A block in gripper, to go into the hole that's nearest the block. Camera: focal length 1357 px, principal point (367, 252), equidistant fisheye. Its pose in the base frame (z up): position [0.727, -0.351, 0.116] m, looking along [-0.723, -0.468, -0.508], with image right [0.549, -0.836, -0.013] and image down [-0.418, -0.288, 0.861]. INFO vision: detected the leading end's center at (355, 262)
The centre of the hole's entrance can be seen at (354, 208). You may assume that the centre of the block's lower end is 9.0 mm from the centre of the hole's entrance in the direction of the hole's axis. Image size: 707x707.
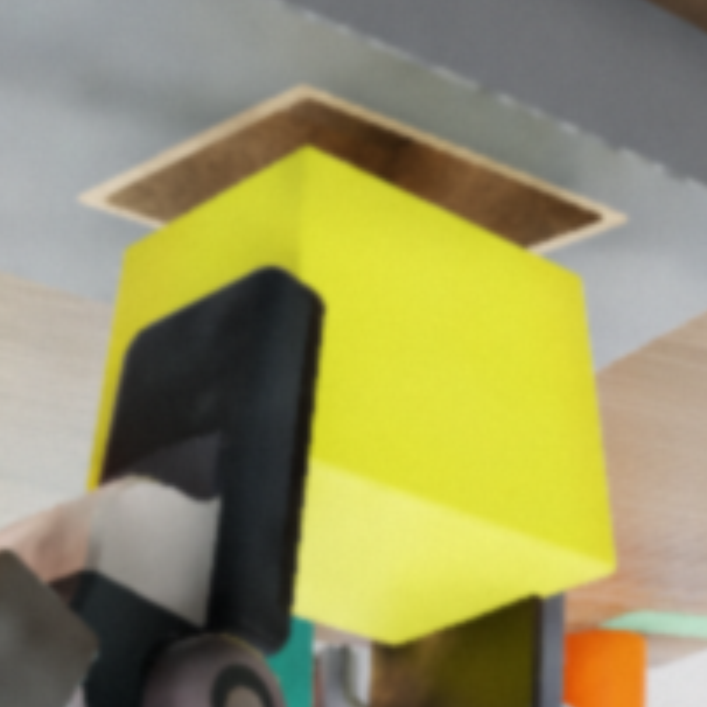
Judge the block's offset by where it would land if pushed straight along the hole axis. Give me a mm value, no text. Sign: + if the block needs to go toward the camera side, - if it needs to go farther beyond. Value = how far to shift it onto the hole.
-2
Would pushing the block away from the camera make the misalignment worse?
No
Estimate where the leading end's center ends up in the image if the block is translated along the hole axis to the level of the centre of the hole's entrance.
(356, 198)
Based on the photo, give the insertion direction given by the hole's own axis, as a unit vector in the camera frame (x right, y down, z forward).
[0.01, -0.86, 0.51]
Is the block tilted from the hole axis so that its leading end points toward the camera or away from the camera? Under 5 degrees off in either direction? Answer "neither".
Away
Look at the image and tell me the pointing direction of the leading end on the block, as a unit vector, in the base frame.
[-0.18, -0.11, -0.98]
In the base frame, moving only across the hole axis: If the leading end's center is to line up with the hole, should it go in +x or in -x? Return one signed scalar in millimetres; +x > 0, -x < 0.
-2
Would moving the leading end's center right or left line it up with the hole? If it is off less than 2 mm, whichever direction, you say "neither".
neither
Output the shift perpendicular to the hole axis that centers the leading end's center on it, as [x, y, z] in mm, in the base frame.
[-2.2, -1.1, 0.0]
